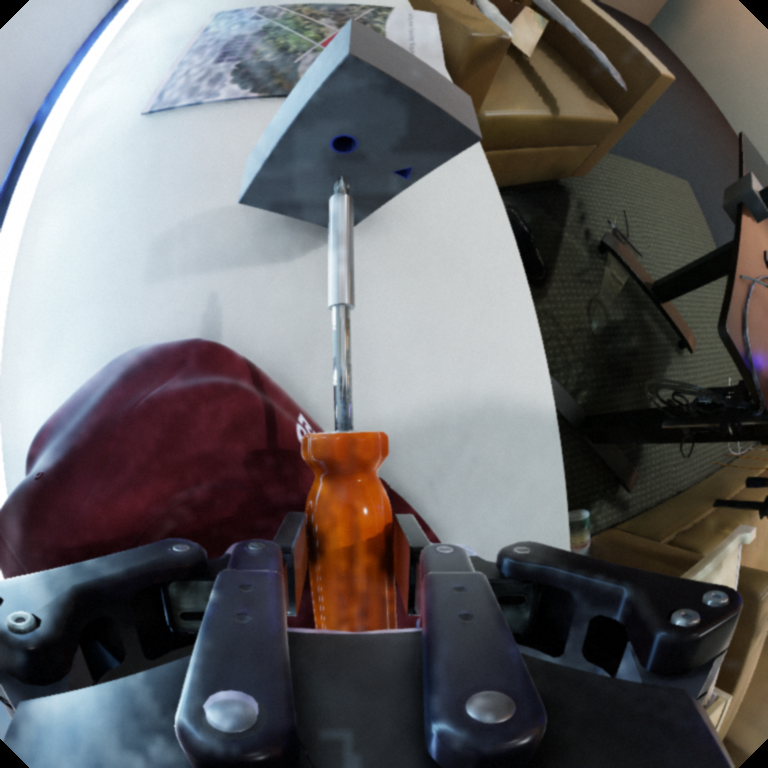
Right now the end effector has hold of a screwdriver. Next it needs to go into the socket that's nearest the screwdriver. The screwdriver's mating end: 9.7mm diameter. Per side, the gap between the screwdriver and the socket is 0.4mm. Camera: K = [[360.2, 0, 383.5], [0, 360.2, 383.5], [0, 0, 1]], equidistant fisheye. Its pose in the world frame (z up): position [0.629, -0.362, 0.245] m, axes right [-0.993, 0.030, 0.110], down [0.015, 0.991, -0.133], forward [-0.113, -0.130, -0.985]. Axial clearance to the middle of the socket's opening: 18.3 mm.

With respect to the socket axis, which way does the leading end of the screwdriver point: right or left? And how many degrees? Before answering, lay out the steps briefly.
Leading end at (341, 177)
50 mm back along its center line: (341, 282)
If it were straight, that would be at (339, 281)
The difference has a component of 1.8 px right
At about 2.74 px/mm, that's 1.8 / 2.74 = 0.7 mm
Its rear end leans asin(0.7 / 50) = 1° that way, so its leading end points left
Answer: Left, 1°
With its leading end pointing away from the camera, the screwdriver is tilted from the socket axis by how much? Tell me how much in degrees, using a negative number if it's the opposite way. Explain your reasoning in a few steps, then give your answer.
Leading end at (341, 177)
50 mm back along its center line: (341, 282)
If it were straight, that would be at (339, 281)
The difference has a component of 0.6 px away from the camera
At about 1.09 px/mm, that's 0.6 / 1.09 = 0.6 mm
Its rear end leans asin(0.6 / 50) = 1° that way, so its leading end points towards the camera
Answer: -1
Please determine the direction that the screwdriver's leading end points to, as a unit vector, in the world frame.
[0.01, -1.00, 0.01]
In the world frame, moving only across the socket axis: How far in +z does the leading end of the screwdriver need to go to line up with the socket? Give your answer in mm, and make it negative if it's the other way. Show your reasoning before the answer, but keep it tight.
Move right ≈ 0.4 mm, along [-1.00, 0.00, -0.01]
Move away from the camera ≈ -2.4 mm, along [0.01, 0.00, -1.00]
z: 0.4 × -0.01 + -2.4 × -1.0 = 2.4 mm
Answer: 2.4
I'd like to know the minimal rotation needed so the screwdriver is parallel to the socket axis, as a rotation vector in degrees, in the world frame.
[1, 0, -1]
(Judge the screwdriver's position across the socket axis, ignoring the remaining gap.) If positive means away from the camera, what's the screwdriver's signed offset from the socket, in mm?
+2.4 mm
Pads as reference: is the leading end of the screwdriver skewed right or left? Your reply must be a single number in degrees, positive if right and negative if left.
-4
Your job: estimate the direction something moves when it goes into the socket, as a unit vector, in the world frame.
[0.00, -1.00, 0.00]
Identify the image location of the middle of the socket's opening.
(344, 144)
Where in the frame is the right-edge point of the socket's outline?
(355, 144)
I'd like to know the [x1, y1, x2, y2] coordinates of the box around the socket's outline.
[332, 136, 355, 151]
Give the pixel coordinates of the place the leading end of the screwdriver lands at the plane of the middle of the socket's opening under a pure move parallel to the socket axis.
(342, 147)
